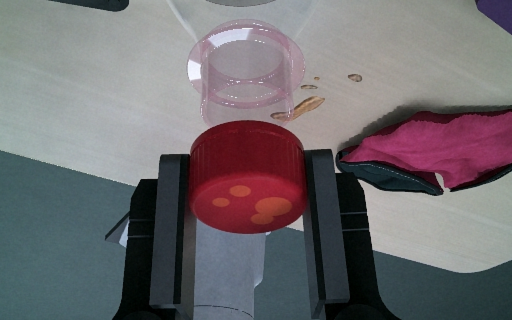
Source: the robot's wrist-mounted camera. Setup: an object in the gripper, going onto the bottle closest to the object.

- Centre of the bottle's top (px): [247, 112]
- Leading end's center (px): [247, 155]
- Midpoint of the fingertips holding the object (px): [247, 189]
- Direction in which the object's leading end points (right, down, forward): [-0.01, -0.82, 0.57]
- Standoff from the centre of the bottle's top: 0.0114 m
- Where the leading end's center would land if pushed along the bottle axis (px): [247, 120]

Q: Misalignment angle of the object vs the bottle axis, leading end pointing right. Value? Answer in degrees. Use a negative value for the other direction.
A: 0.2

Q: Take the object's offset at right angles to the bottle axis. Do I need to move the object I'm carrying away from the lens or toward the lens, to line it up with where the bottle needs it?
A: I need to move it toward the lens.

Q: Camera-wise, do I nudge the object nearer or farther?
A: nearer

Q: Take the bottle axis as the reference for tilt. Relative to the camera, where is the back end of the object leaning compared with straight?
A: Toward the camera

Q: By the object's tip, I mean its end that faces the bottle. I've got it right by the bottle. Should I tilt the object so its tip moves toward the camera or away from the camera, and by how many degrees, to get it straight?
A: Tip toward the camera, 2.3°
